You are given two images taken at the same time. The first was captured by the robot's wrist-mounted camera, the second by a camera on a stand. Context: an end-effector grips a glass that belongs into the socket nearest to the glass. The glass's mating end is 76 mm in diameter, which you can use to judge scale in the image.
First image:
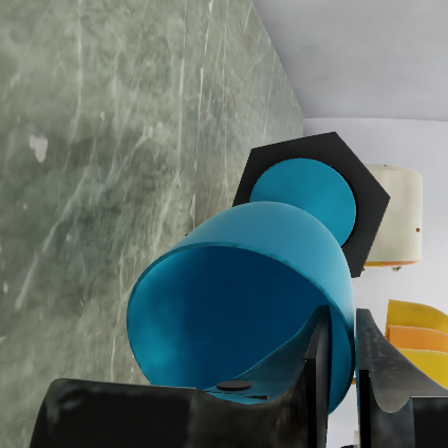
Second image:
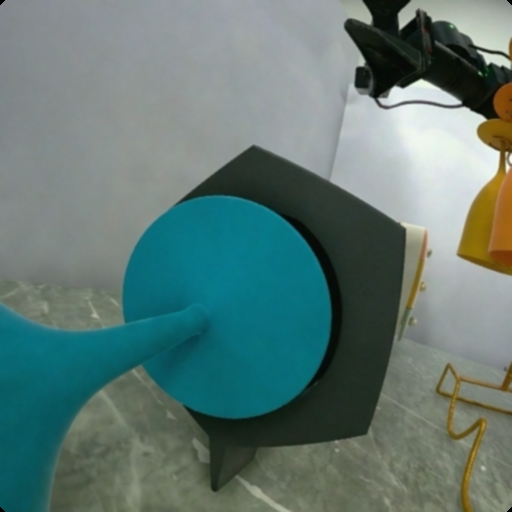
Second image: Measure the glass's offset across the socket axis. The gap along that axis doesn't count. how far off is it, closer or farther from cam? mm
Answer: farther, 1 mm

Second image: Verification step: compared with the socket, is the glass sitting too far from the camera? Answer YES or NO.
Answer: YES

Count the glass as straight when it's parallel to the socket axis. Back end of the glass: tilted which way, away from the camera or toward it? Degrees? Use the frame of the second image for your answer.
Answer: Toward the camera, 14°

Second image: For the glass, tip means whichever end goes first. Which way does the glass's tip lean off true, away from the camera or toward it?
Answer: Away

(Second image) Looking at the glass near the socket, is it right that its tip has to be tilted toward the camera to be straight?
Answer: Yes

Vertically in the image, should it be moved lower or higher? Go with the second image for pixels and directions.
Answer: Higher

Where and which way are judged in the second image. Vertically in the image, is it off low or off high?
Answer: Low

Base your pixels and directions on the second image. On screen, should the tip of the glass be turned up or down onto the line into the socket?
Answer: down

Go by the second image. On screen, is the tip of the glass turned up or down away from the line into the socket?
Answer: up
